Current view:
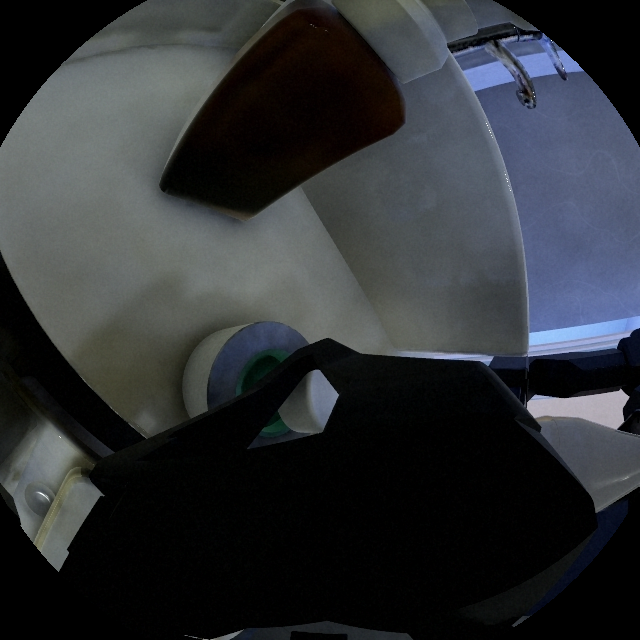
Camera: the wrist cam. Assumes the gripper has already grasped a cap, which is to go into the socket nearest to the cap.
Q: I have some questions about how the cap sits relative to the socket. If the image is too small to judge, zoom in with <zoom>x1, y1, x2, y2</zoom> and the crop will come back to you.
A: <zoom>220, 310, 370, 460</zoom>
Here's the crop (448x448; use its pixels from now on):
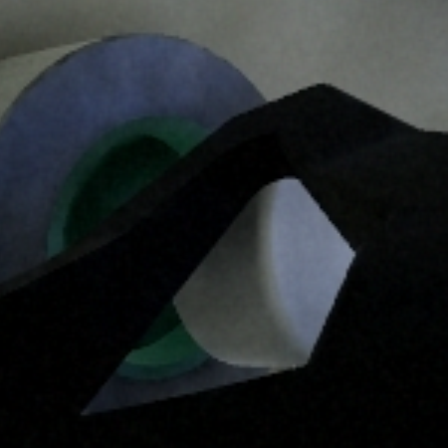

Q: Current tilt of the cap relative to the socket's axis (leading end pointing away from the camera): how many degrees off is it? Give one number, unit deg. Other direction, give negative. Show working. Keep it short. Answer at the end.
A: Leading end at [243, 253]
10 mm back along its center line: [304, 248]
If it were straight, that would be at [298, 260]
The difference has a component of 5.9 px away from the camera
At about 5.27 px/mm, that's 5.9 / 5.27 = 1.1 mm
Its tail end leans asin(1.1 / 10) = 6° that way, so its leading end points toward the camera
Answer: -6

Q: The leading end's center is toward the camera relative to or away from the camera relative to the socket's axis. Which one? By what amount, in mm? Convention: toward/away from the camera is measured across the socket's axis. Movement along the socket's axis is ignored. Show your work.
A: Leading end at [243, 253], socket at [165, 249]
Gap along the axis ≈ 8.3 mm
Pushed straight in, it lands at [203, 247]
Its miss has a component of 37.0 px away from the camera
Scale that way ≈ 5.52 px/mm
Offset = 37.0 / 5.52 = 6.7 mm
Answer: away, 6.7 mm

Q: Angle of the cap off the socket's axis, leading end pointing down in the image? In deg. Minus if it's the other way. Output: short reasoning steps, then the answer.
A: Leading end at [243, 253]
10 mm back along its center line: [304, 248]
If it were straight, that would be at [298, 260]
The difference has a component of 12.4 px up in the image
At about 7.82 px/mm, that's 12.4 / 7.82 = 1.6 mm
Its tail end leans asin(1.6 / 10) = 9° that way, so its leading end points down in the image
Answer: 9

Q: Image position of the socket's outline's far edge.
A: [250, 260]

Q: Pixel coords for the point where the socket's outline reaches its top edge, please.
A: [182, 132]

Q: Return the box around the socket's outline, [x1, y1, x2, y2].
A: [61, 129, 251, 365]

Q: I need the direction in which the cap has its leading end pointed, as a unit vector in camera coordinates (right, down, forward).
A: [-0.82, 0.23, 0.52]

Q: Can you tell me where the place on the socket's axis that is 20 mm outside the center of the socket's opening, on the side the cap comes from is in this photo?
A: [270, 264]

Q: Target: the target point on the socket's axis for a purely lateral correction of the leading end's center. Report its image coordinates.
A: [205, 255]
